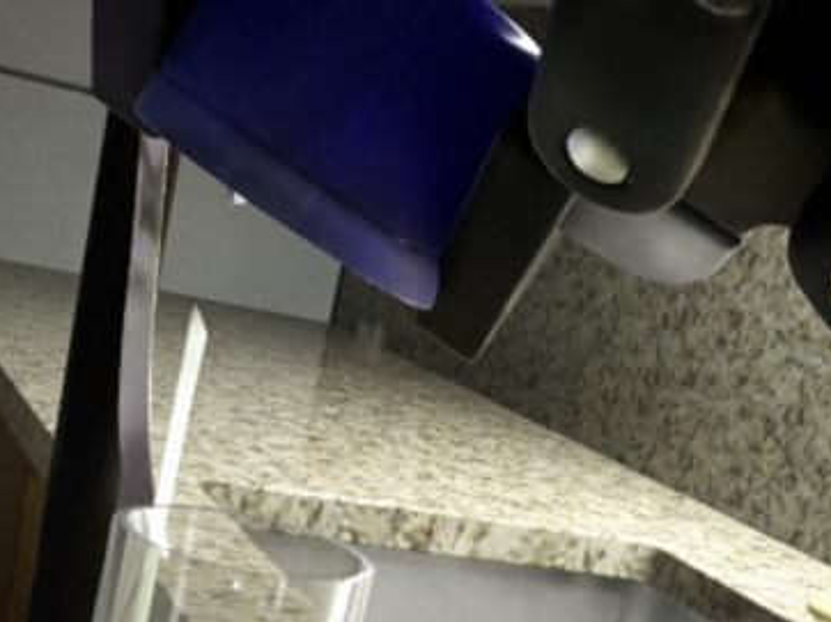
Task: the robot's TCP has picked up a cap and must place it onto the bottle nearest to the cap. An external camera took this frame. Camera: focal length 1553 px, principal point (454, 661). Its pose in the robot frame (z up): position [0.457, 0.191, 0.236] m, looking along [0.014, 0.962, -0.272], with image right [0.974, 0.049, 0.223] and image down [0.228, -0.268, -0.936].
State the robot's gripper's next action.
Tilt the cap's top 21 degrees to the left and 2 degrees away from the viewer, pivoting on its bottom. Move the cap 2 mm to the right and 2 mm away from the viewer. Then slide it straight on.

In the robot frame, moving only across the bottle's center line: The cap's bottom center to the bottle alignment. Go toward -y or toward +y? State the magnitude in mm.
2 mm +y

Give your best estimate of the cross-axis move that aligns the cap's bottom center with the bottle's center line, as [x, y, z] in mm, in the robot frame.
[1.8, 2.3, 0.0]

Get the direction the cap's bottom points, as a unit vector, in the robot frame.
[-0.36, -0.01, -0.93]
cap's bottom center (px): (285, 212)
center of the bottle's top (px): (245, 541)
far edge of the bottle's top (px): (249, 514)
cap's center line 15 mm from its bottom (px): (377, 62)
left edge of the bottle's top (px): (111, 515)
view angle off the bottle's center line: 77 degrees
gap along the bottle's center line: 31 mm
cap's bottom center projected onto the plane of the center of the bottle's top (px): (222, 542)
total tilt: 21 degrees
